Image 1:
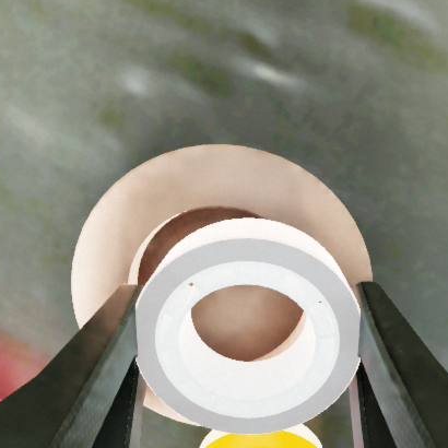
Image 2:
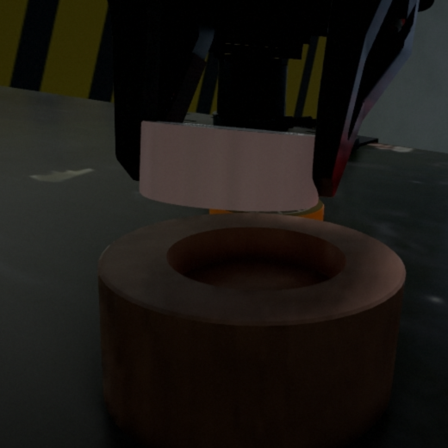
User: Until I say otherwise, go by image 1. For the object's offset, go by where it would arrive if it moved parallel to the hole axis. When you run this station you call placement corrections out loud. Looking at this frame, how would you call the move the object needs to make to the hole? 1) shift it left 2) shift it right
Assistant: 1
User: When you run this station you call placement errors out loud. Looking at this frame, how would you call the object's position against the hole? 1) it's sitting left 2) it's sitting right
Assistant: 2
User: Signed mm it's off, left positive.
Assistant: -7.7 mm
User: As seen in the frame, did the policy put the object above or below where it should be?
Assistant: Below
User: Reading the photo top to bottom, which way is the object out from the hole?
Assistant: Toward the bottom
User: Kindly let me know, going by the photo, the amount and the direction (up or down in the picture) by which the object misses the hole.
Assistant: Down, 0.7 mm
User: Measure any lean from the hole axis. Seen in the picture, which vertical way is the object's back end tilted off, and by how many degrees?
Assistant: Down, 7°
